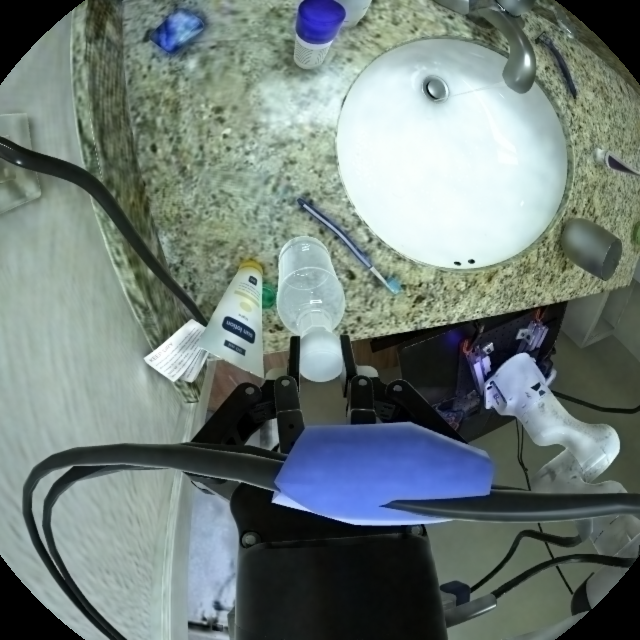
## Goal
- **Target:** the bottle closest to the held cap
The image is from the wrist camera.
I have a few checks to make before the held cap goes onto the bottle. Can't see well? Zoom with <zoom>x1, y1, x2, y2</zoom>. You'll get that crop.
<zoom>280, 290, 380, 390</zoom>
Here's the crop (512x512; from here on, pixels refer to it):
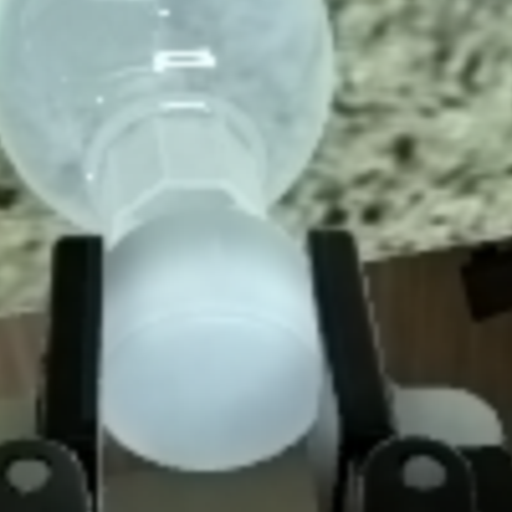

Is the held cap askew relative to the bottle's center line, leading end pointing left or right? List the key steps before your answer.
Leading end at [205, 294]
10 mm back along its center line: [207, 348]
If it were straight, that would be at [214, 346]
The difference has a component of 7.2 px left
At about 8.09 px/mm, that's 7.2 / 8.09 = 0.9 mm
Its tail end leans asin(0.9 / 10) = 5° that way, so its leading end points right
Answer: right

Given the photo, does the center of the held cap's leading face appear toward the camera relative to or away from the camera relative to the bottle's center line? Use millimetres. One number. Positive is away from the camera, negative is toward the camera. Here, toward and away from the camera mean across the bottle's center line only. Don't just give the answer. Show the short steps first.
Leading end at [205, 294], bottle at [188, 243]
Gap along the axis ≈ 18.4 mm
Pushed straight on, it lands at [188, 209]
Its miss has a component of 33.3 px toward the camera
Scale that way ≈ 5.59 px/mm
Offset = 33.3 / 5.59 = 6.0 mm
Answer: -6.0

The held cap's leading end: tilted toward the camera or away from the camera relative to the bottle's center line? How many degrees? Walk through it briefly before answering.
If it were straight, the held cap would be seen about 41° from end-on
It's seen about 42° from end-on
Its tail end leans 42 - 41 = 1° away from the camera, so its leading end points toward the camera
Answer: toward, 1 degree

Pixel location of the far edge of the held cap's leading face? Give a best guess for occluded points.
[219, 373]

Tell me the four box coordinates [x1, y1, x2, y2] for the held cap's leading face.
[93, 206, 316, 373]

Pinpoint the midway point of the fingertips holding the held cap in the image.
[202, 286]

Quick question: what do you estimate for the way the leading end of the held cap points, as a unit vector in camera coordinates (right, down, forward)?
[-0.04, -0.59, 0.81]

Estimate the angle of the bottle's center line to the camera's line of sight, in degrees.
39 degrees
